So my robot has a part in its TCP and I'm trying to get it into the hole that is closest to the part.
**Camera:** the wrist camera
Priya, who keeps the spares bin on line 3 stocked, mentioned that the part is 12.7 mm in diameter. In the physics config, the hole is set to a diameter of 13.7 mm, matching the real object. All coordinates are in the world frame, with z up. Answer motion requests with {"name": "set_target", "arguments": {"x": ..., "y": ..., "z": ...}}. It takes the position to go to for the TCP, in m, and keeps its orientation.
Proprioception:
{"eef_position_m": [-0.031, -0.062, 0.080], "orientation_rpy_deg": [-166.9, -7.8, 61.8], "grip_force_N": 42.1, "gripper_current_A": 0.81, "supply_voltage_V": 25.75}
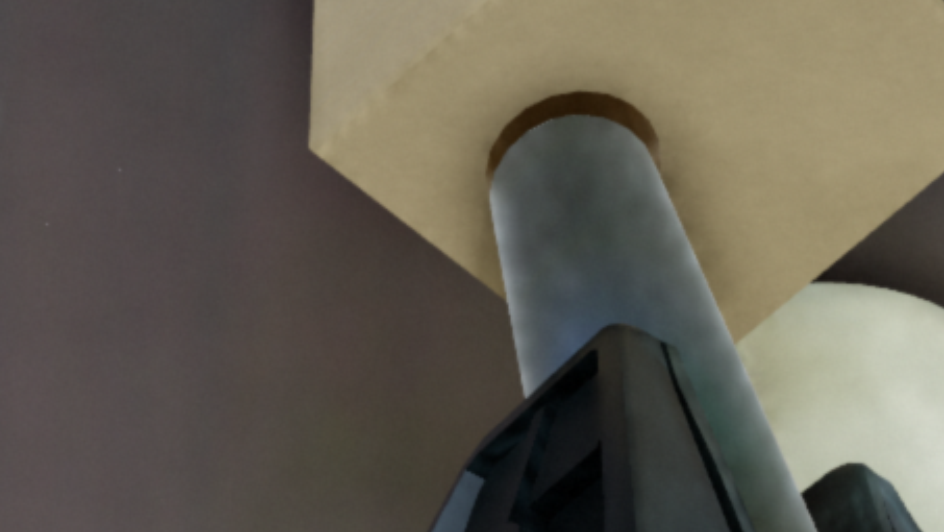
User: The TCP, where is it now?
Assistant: [-0.031, -0.062, 0.080]
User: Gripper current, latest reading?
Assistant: 0.81 A
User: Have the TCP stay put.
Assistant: {"name": "set_target", "arguments": {"x": -0.031, "y": -0.062, "z": 0.080}}
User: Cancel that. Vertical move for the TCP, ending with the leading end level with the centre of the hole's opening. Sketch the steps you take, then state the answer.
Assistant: Now at [-0.031, -0.062, 0.080]
Move by [0.000, 0.000, -0.003]
x: -0.031 + 0.000 = -0.031
y: -0.062 + 0.000 = -0.062
z: 0.080 - 0.003 = 0.077
Answer: {"name": "set_target", "arguments": {"x": -0.031, "y": -0.062, "z": 0.077}}
